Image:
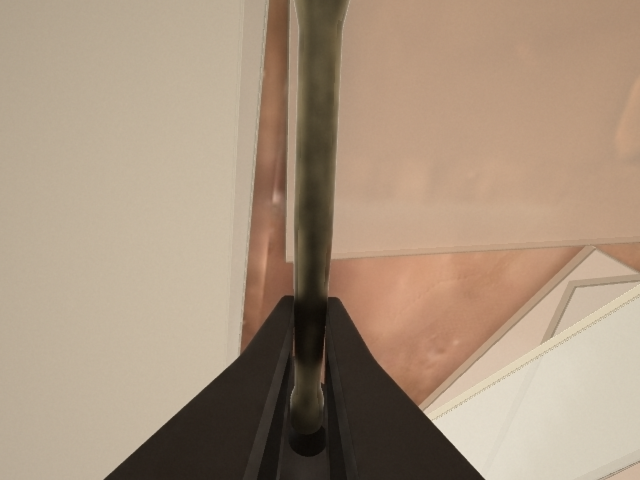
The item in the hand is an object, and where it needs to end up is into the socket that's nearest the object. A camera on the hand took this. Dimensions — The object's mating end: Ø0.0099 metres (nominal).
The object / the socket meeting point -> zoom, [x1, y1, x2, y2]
[190, 300, 370, 480]
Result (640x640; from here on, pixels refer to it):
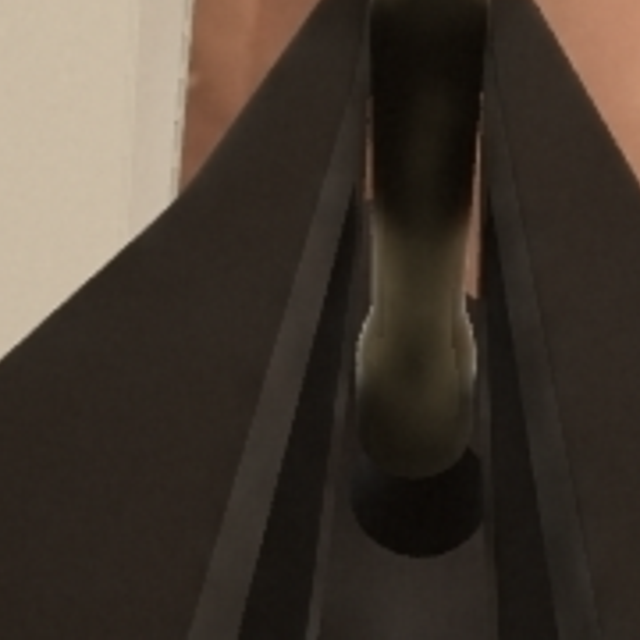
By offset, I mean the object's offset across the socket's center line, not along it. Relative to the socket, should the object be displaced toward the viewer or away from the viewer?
Toward the viewer
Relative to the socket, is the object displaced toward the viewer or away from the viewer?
Away from the viewer
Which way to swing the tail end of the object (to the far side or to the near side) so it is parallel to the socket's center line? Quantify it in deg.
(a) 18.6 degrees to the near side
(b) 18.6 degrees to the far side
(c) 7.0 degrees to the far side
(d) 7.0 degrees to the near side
d
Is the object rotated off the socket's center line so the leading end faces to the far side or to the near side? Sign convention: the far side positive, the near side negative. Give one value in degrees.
-7.0
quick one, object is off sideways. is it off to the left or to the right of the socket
to the left
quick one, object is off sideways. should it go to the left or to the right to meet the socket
to the right
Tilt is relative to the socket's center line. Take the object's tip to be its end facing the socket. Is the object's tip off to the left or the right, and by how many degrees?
The right, 2.0°
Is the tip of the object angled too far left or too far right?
Too far right
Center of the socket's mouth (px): (419, 489)
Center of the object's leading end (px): (413, 434)
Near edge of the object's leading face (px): (409, 483)
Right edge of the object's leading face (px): (471, 438)
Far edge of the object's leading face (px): (417, 390)
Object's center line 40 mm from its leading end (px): (428, 39)
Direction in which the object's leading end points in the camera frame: [-0.04, 0.93, 0.37]
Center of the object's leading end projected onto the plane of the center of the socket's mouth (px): (410, 471)
